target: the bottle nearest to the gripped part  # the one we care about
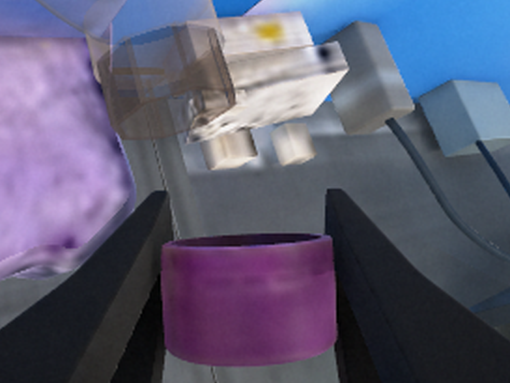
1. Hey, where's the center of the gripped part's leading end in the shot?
(246, 239)

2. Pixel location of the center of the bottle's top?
(176, 115)

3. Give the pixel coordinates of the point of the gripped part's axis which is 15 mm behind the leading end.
(250, 331)

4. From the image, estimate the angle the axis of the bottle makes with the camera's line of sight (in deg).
71.1°

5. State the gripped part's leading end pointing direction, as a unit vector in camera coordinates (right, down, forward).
[-0.04, -0.97, 0.24]

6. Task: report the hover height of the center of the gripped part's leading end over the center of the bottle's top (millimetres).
24.8 mm

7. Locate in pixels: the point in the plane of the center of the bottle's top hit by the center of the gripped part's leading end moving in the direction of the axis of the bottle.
(207, 110)

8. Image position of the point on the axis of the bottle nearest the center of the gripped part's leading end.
(214, 248)

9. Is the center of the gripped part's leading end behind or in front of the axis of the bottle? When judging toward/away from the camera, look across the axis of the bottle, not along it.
Behind

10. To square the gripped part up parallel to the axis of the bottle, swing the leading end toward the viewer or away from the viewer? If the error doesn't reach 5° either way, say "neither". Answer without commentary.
Away

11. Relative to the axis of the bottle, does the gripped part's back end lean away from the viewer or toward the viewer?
Away

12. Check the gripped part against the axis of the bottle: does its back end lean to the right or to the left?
Left
